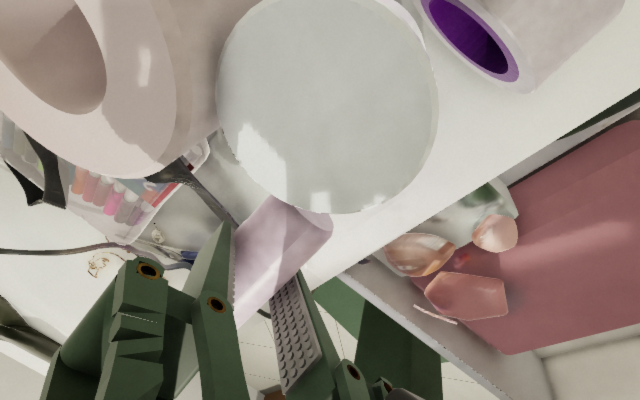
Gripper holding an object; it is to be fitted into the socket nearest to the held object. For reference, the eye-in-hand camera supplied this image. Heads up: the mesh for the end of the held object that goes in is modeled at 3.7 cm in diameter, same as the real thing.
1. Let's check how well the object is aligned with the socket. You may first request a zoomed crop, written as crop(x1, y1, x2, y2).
crop(250, 0, 640, 390)
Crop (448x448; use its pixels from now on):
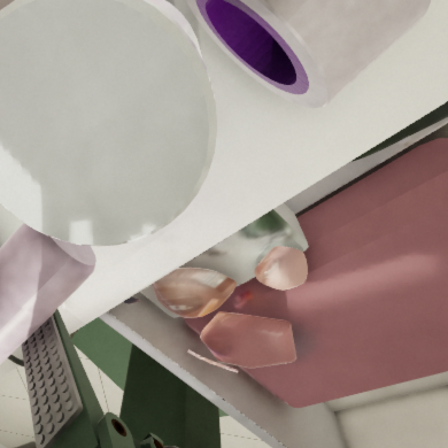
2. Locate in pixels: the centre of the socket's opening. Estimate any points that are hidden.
(249, 43)
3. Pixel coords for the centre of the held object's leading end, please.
(68, 237)
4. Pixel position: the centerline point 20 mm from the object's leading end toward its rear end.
(39, 267)
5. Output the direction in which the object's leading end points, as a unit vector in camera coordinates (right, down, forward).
[0.67, -0.69, -0.28]
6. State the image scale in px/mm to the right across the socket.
3.1
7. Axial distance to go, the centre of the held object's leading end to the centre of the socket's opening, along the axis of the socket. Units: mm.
93.7 mm
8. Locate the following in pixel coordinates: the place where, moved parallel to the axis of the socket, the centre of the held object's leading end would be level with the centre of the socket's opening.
(247, 44)
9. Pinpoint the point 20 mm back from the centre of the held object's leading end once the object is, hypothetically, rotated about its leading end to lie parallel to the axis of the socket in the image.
(41, 266)
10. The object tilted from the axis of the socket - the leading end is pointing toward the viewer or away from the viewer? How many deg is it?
5.7° away
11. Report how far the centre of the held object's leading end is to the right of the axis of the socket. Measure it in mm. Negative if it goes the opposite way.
-0.2
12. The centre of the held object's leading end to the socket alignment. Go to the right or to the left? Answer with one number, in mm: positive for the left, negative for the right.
-0.2
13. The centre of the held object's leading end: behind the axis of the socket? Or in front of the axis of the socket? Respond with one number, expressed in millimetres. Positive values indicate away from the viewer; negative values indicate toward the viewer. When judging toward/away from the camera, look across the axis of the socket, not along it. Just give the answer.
2.0
